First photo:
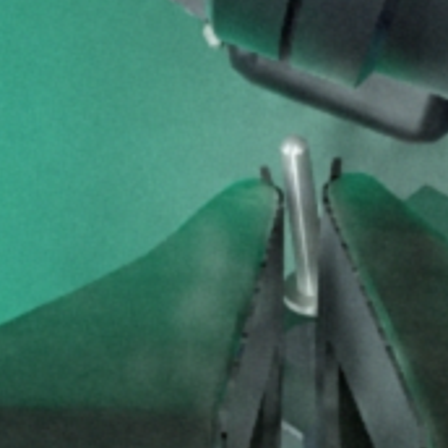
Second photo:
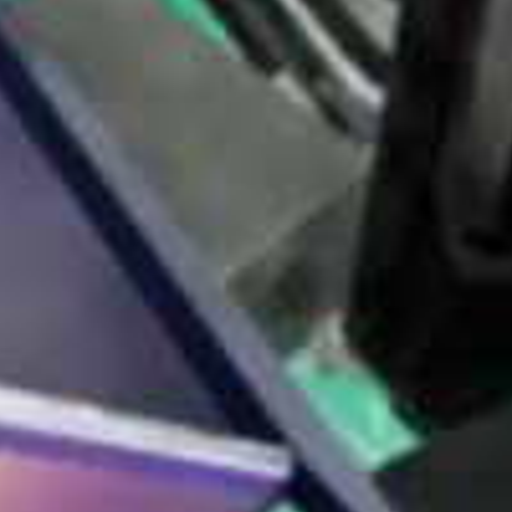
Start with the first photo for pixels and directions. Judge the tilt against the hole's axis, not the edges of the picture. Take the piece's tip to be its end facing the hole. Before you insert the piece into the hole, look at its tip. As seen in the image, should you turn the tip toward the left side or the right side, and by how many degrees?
The left side, 3 degrees
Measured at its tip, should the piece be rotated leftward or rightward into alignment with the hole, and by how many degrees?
Leftward, 3°
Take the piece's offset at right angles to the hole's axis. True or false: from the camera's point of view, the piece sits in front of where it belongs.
False
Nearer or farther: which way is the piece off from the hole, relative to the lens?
Farther
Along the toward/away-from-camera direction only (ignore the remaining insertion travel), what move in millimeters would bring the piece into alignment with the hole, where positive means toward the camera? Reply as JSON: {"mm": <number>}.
{"mm": 1.6}
